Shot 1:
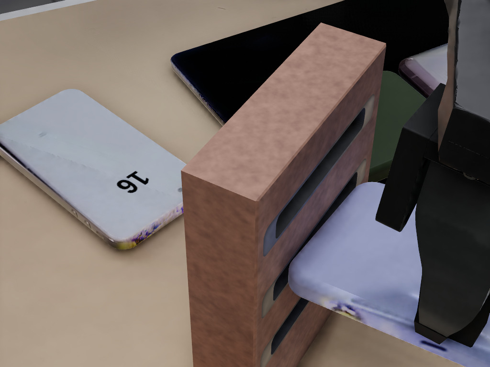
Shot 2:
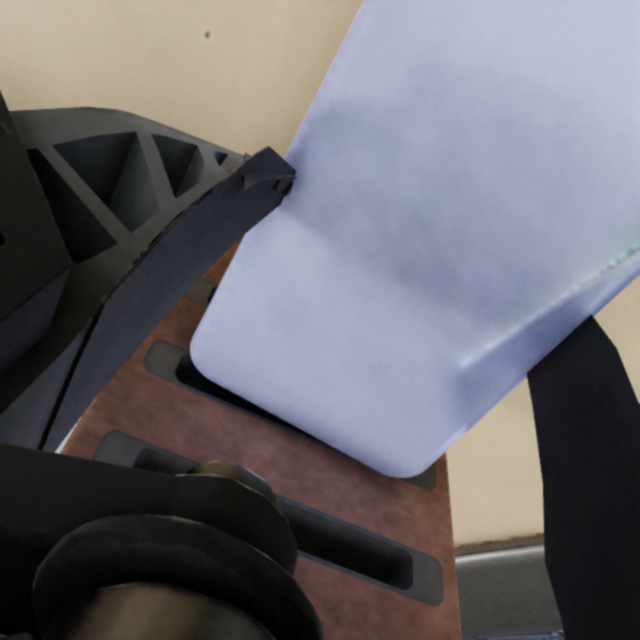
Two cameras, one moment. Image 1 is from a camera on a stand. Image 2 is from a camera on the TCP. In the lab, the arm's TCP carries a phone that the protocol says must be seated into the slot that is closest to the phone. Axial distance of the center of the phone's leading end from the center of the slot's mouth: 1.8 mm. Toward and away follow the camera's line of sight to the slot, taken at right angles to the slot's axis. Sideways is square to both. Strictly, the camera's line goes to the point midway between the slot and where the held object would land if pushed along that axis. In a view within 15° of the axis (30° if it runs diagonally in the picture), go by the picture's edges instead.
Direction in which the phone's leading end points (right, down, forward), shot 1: [-0.85, -0.32, 0.41]
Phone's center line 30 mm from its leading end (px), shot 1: (399, 257)
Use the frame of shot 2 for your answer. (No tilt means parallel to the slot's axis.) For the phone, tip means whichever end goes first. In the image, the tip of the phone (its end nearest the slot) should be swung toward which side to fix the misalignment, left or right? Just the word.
right
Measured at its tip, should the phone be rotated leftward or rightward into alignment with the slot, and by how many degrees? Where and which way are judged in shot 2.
Rightward, 1.9°
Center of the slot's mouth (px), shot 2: (298, 416)
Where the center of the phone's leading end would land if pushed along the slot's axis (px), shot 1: (318, 226)
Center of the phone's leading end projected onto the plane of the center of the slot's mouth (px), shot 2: (295, 423)
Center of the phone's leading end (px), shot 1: (323, 228)
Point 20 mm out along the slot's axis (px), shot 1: (367, 252)
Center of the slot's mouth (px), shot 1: (317, 232)
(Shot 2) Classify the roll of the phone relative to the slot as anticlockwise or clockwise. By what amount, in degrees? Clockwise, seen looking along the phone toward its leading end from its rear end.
Clockwise, 6.3°
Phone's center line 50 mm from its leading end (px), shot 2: (404, 282)
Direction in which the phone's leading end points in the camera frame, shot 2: [-0.45, 0.66, 0.60]
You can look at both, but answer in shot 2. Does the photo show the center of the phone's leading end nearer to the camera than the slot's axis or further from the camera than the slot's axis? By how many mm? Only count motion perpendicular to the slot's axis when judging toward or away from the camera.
Nearer, 2.6 mm
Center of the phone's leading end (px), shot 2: (298, 418)
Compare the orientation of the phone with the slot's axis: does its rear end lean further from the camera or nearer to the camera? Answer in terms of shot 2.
Nearer
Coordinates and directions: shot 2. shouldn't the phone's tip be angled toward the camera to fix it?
yes
